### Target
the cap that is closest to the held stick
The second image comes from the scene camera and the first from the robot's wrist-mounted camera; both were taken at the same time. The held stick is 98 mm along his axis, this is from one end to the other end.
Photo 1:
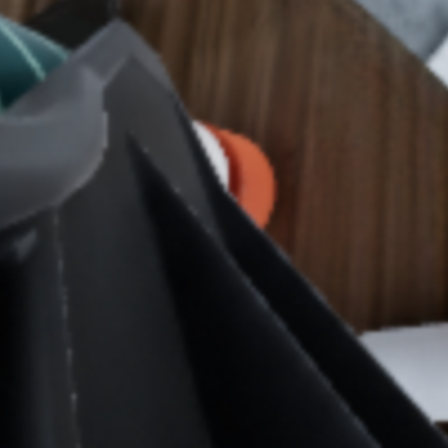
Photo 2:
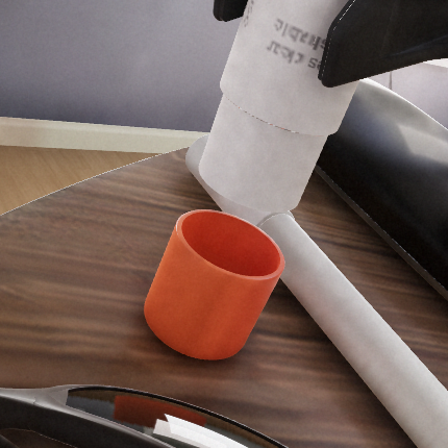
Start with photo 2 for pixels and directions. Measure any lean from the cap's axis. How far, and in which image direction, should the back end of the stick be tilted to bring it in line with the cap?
3° to the right

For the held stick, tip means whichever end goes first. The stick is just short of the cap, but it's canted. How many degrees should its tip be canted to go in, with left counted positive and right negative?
+3°

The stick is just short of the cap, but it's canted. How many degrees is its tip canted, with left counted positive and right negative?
-3°

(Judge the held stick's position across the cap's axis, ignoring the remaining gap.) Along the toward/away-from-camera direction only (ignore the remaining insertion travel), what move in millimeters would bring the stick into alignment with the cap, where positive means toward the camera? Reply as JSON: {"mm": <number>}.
{"mm": 2}

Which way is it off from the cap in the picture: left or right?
Left

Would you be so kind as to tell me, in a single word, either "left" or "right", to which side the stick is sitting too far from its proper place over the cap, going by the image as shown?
left
